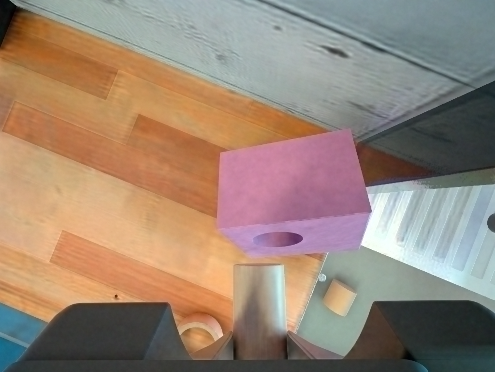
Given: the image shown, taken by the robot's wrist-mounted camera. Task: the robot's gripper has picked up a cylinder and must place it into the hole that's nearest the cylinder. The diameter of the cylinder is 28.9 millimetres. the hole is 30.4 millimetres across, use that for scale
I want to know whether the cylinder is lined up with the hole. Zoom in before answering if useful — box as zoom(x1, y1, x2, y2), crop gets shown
zoom(170, 172, 370, 372)
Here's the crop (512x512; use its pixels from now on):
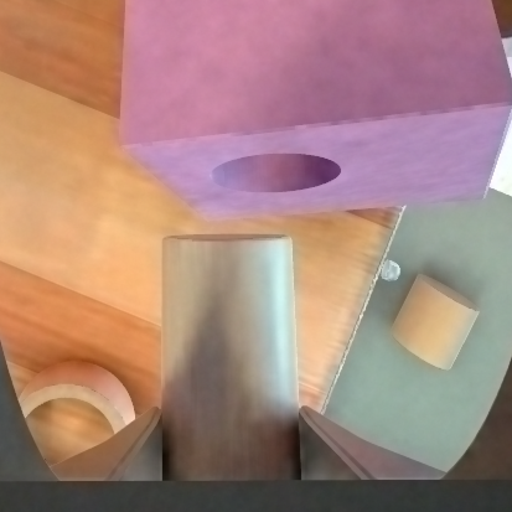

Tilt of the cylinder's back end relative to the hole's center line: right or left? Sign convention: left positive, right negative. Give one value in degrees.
1

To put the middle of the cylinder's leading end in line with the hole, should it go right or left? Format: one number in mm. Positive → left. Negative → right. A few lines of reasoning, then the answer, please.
Leading end at (226, 235), hole at (275, 174)
Gap along the axis ≈ 13.9 mm
Pushed straight in, it lands at (224, 175)
Its miss has a component of 50.5 px left
Scale that way ≈ 4.29 px/mm
Offset = 50.5 / 4.29 = 11.8 mm
Answer: -11.8

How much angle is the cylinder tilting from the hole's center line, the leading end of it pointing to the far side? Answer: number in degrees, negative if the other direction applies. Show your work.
If it were straight, the cylinder would be seen about 78° from end-on
It's seen about 92° from end-on
Its back end leans 92 - 78 = 14° to the far side, so its leading end points to the near side
Answer: -14

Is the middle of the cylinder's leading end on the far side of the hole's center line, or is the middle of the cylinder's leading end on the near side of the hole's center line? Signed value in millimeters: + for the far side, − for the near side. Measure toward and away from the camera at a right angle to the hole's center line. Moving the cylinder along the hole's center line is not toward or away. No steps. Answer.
-1.0

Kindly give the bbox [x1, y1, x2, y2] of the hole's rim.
[210, 153, 340, 192]

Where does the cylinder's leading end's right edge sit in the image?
(291, 235)

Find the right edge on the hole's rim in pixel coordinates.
(340, 172)

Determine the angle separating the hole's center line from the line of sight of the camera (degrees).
73

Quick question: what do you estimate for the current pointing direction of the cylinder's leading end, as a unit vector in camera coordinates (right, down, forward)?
[-0.01, -0.97, 0.25]

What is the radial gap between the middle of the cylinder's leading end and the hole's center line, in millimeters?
11.8
